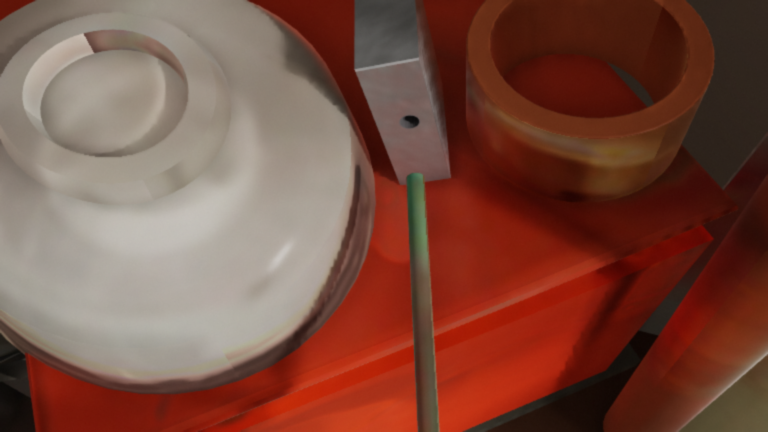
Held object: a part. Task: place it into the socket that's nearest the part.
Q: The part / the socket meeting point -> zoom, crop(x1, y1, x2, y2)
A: crop(300, 70, 500, 270)
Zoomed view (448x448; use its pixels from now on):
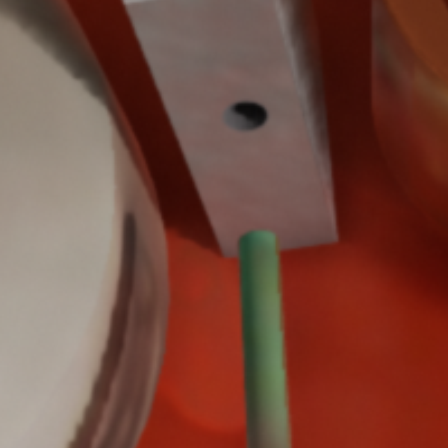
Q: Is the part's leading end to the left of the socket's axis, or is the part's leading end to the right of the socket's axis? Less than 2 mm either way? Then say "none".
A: none
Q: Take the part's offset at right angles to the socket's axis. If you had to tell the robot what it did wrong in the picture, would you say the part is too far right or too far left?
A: I'd say it's too far right.
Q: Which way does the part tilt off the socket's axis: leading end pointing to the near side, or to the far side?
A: near side
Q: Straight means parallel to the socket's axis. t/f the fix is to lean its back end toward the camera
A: true
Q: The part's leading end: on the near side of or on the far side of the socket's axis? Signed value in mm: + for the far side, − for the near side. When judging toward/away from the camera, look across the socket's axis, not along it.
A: 0
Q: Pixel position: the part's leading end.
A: x=258, y=239
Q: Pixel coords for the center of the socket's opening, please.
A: x=245, y=116
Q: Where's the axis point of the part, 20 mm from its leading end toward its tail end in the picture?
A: x=264, y=349
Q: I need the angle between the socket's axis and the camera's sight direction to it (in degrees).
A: 51.3
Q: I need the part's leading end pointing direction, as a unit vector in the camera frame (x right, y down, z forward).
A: [-0.02, -0.89, 0.45]
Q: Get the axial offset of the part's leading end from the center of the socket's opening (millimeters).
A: 25
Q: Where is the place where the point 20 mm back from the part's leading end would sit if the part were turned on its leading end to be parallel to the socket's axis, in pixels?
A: x=263, y=345
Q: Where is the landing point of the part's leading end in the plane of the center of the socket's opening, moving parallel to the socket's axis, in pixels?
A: x=251, y=117
